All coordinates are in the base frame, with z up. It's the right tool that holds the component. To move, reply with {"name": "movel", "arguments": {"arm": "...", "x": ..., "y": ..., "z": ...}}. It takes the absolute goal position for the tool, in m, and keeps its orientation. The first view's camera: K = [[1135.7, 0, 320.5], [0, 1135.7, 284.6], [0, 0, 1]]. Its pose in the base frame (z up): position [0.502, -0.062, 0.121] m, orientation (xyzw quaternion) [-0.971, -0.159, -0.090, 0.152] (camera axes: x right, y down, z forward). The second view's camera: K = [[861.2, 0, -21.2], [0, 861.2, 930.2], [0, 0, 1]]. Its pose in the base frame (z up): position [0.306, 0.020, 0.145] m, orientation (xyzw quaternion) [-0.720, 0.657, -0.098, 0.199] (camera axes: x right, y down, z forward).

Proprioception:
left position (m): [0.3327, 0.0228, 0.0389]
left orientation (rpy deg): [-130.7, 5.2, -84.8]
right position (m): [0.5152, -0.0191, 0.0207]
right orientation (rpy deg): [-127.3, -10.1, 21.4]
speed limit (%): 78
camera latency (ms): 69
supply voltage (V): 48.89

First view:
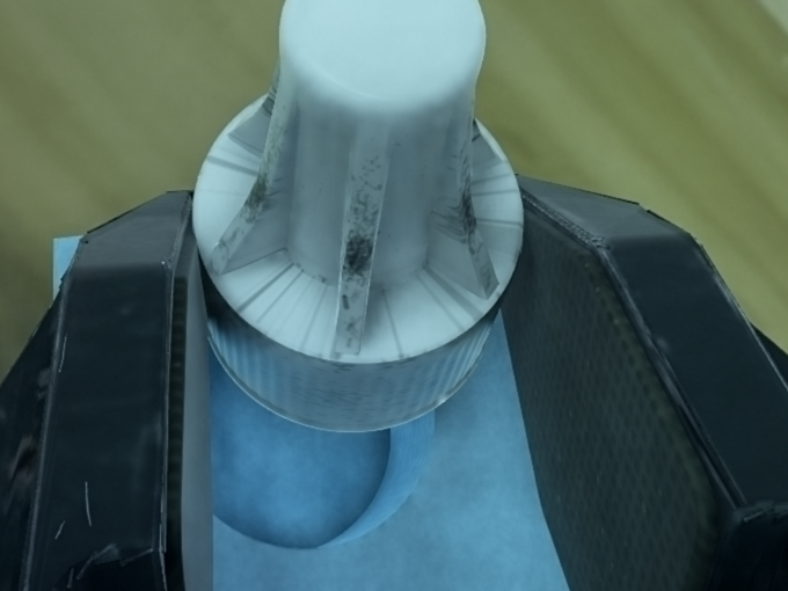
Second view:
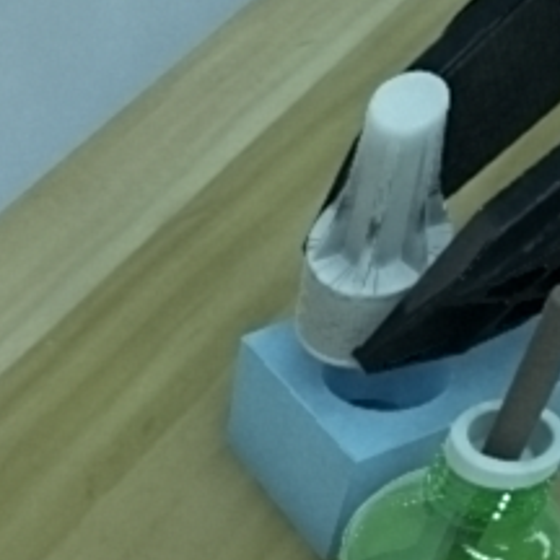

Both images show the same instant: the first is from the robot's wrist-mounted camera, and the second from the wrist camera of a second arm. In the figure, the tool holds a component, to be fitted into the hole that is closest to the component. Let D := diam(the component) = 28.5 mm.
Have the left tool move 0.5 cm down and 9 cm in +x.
{"name": "movel", "arguments": {"arm": "left", "x": 0.4227, "y": 0.0228, "z": 0.0339}}

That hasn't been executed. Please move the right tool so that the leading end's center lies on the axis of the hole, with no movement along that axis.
{"name": "movel", "arguments": {"arm": "right", "x": 0.5164, "y": -0.0282, "z": 0.0207}}
